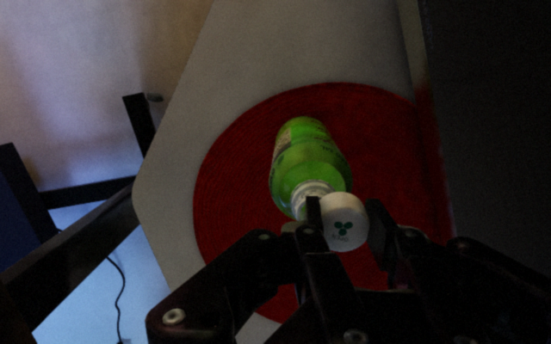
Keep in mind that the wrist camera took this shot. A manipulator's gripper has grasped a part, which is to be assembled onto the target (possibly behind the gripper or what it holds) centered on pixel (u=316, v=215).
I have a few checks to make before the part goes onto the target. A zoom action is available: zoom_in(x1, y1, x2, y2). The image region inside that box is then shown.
zoom_in(260, 150, 390, 280)
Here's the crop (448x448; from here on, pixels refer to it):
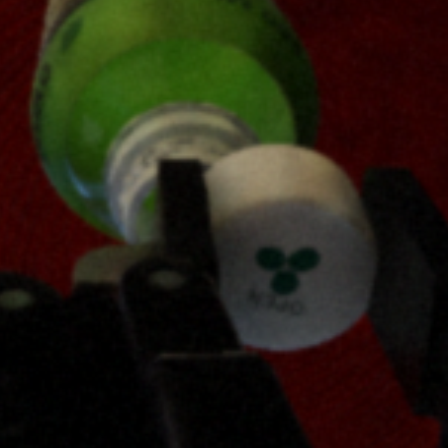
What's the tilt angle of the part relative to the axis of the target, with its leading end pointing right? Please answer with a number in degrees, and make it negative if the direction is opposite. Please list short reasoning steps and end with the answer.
Leading end at x=270, y=218
10 mm back along its center line: x=278, y=251
If it were straight, that would be at x=280, y=245
The difference has a component of 2.7 px left
At about 6.28 px/mm, that's 2.7 / 6.28 = 0.4 mm
Its back end leans asin(0.4 / 10) = 2° that way, so its leading end points right
=> 2
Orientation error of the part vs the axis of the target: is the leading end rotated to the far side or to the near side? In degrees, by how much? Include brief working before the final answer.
If it were straight, the part would be seen about 28° from end-on
It's seen about 33° from end-on
Its back end leans 33 - 28 = 5° to the far side, so its leading end points to the near side
=> Near side, 5 deg
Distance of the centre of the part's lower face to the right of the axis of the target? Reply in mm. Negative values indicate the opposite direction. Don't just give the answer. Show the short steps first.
Leading end at x=270, y=218, target at x=194, y=226
Gap along the axis ≈ 5.3 mm
Pushed straight on, it lands at x=265, y=204
Its miss has a component of 74.3 px right
Scale that way ≈ 5.72 px/mm
Offset = 74.3 / 5.72 = 13.0 mm
=> 13.0
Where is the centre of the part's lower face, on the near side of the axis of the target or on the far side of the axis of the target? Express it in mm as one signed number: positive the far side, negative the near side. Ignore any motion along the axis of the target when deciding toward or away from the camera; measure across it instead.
-1.0
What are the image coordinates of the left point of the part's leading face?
x=184, y=236
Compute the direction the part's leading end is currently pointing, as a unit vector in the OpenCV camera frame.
[0.06, -0.42, 0.91]
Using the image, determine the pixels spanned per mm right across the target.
5.7
